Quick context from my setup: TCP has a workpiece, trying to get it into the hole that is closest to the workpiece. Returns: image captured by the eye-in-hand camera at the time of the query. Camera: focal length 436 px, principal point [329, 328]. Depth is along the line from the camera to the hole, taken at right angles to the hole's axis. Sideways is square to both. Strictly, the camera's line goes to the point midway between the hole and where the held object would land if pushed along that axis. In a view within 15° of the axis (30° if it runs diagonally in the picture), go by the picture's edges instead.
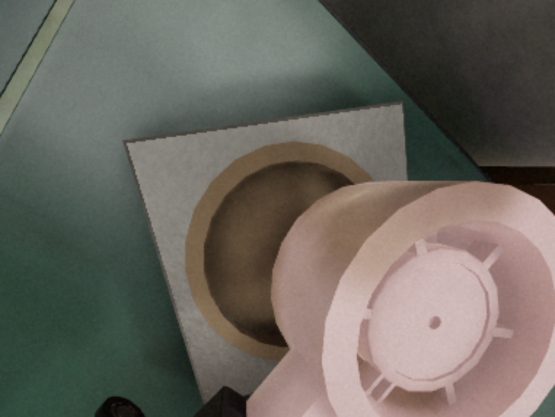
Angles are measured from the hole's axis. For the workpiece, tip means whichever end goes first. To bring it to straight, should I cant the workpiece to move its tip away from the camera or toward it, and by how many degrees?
Tip toward the camera, 3°

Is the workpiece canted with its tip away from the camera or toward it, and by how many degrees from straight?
Tip away from the camera, 3°

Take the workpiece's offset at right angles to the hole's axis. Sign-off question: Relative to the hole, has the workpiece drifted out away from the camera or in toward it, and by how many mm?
Out away from the camera, 11.9 mm

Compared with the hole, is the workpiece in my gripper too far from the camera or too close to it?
It's too far from the camera.
